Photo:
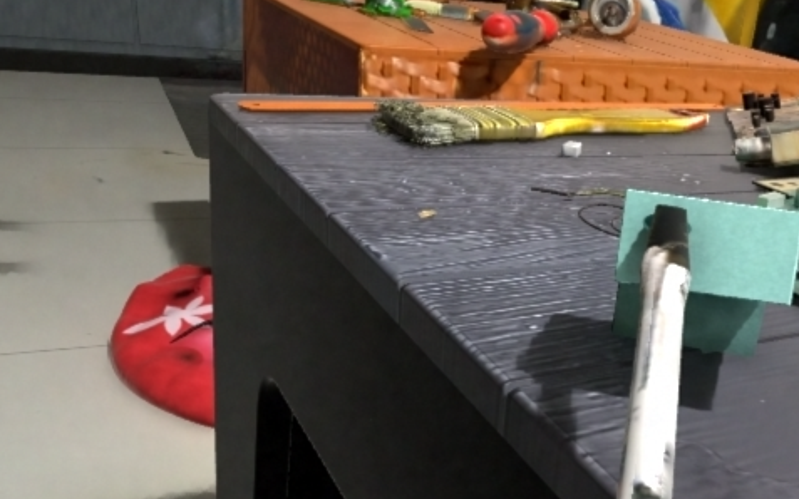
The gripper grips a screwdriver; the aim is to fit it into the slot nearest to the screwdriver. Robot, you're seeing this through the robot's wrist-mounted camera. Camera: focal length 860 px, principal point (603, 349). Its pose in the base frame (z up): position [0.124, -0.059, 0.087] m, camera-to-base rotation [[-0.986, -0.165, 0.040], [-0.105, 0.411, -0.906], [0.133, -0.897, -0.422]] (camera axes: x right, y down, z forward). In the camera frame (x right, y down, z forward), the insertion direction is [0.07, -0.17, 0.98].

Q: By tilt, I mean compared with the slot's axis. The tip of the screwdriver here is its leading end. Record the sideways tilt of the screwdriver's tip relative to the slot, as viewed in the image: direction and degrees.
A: Right, 2.7°

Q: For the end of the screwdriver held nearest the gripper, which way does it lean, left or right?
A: left

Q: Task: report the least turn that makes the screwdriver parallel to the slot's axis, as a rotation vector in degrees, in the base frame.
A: [28, 0, -1]

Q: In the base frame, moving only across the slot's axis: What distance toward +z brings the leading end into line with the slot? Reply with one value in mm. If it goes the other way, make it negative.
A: -3.5

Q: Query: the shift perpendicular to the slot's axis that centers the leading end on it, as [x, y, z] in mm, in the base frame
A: [0.3, 0.9, -3.5]

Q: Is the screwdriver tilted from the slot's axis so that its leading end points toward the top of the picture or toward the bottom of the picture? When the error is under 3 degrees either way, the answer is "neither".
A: Up

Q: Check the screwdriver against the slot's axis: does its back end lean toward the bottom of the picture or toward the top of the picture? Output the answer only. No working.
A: Down

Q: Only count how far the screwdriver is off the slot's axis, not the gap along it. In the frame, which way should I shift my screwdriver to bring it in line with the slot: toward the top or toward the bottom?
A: bottom
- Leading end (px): (671, 207)
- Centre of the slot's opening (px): (666, 225)
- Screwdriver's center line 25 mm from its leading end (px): (665, 275)
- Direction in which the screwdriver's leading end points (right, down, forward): [0.11, -0.61, 0.79]
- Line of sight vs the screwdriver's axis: 28.1 degrees
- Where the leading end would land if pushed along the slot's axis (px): (671, 207)
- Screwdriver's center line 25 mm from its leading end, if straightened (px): (673, 207)
